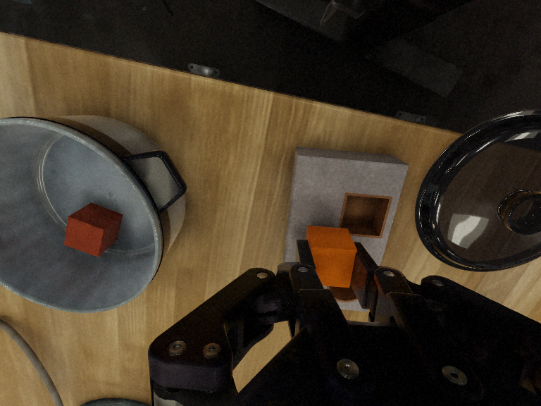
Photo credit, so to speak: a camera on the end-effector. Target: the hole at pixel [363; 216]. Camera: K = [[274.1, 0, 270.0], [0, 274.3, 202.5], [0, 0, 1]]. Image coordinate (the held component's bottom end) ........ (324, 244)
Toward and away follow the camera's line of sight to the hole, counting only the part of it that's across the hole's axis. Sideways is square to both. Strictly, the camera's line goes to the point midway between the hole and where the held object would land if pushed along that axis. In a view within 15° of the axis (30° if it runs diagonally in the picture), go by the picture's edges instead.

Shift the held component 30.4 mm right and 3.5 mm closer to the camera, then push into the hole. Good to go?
Yes. It's already straight, so go ahead.

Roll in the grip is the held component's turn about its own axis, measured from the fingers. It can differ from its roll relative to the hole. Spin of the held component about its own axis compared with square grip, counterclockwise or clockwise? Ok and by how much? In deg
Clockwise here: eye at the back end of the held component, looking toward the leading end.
clockwise, 2°

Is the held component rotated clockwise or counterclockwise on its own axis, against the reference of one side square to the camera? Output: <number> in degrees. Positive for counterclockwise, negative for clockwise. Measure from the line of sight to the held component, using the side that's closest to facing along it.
-20

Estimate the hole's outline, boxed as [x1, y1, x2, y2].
[339, 195, 389, 236]

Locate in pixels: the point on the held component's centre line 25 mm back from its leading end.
(330, 267)

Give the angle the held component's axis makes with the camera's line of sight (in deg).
32°

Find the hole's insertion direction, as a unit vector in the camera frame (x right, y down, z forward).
[0.04, -0.39, 0.92]

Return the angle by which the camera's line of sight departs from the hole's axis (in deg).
30°

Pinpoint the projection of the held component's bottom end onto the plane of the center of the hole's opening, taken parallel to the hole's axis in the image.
(322, 236)

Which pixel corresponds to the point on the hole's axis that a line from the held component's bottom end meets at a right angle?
(368, 222)

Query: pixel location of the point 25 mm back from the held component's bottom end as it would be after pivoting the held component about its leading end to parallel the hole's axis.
(330, 267)
